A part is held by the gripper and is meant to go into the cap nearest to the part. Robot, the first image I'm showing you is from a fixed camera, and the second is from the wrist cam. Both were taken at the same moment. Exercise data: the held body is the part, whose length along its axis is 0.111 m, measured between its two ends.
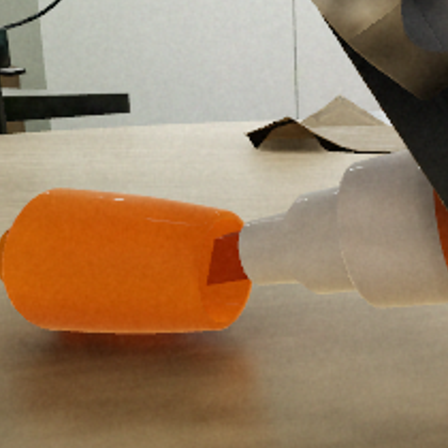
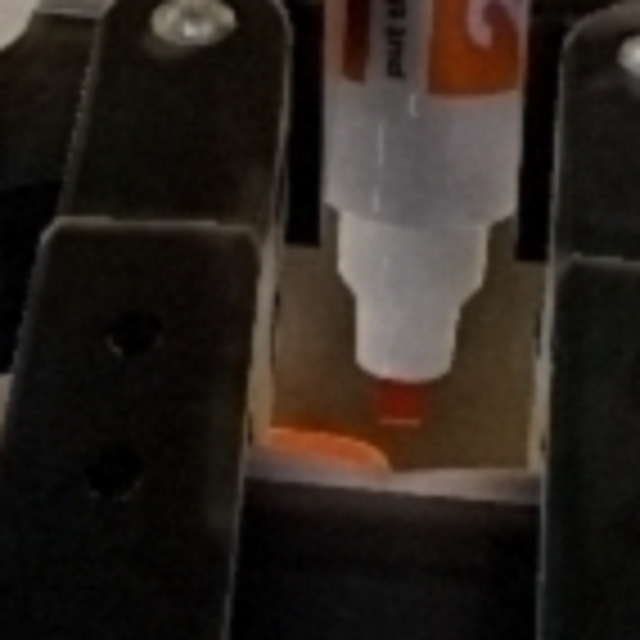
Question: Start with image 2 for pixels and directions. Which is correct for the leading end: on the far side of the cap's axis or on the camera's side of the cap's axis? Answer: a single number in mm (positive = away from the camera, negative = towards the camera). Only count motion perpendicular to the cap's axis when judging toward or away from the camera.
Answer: -2.4

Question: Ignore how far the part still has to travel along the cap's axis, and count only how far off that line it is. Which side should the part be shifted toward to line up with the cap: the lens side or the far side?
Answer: the far side

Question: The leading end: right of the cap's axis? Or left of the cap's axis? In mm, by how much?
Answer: right, 8.0 mm

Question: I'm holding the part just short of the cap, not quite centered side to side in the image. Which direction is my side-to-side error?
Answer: Rightward.

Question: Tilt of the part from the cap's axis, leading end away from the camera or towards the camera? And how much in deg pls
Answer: away, 12°

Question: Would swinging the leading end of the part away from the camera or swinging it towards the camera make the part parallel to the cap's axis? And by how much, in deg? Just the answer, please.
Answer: towards, 12°
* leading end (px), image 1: (210, 268)
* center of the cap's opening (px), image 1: (226, 270)
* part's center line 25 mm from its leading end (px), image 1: (420, 236)
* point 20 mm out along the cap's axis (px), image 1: (381, 279)
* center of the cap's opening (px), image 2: (294, 451)
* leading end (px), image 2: (398, 431)
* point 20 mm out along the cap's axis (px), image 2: (314, 190)
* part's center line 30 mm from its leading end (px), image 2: (427, 52)
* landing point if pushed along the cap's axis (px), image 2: (395, 468)
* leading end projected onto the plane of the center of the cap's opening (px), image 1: (188, 267)

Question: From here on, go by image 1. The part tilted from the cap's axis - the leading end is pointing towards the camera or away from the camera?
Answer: away

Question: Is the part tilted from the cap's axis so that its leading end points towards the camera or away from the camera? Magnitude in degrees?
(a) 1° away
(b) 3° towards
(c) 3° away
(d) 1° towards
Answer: c
